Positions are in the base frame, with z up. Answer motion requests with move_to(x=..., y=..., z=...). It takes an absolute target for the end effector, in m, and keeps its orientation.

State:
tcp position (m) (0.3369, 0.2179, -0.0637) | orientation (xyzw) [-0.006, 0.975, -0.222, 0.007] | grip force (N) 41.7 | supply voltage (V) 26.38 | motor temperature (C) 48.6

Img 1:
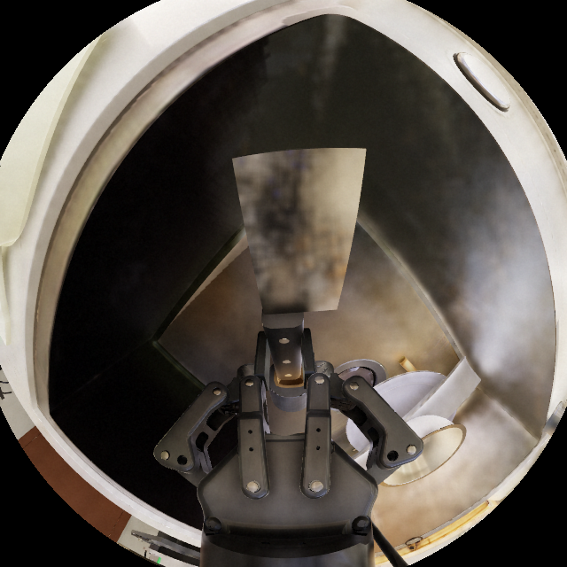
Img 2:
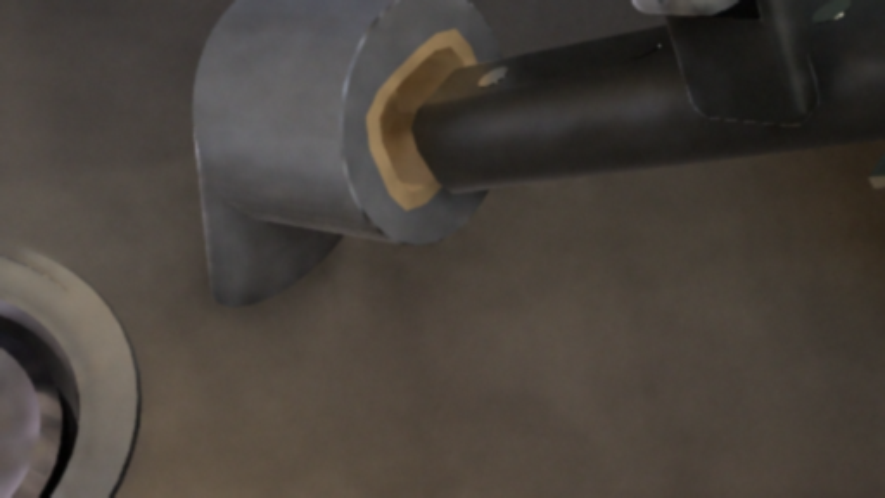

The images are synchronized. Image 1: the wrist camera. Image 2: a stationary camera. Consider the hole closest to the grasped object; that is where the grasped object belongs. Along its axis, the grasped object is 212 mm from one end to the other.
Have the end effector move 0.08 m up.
move_to(x=0.3369, y=0.2179, z=0.0163)
